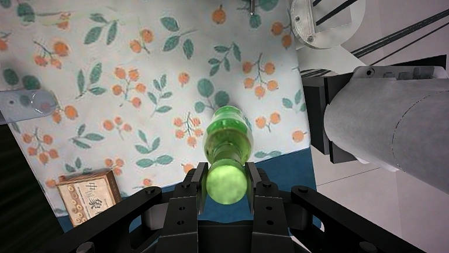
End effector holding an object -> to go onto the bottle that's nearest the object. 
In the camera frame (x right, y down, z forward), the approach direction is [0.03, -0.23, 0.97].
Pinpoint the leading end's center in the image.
[226, 176]

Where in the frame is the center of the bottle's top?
[227, 163]

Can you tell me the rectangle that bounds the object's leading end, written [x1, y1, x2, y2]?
[207, 157, 245, 194]

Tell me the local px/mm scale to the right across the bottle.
1.1

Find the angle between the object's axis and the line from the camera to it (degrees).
22°

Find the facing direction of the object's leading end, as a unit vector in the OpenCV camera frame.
[0.02, -0.13, 0.99]

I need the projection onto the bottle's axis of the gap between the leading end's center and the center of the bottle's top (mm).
23.4 mm

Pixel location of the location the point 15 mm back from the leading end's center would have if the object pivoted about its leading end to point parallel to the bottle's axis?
[226, 186]

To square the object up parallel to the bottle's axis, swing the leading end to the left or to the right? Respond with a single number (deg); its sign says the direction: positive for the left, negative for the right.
0

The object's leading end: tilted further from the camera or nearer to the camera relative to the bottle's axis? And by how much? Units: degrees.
further, 5°

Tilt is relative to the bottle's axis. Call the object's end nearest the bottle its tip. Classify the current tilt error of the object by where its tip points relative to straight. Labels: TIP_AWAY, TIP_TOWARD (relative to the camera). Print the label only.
TIP_AWAY
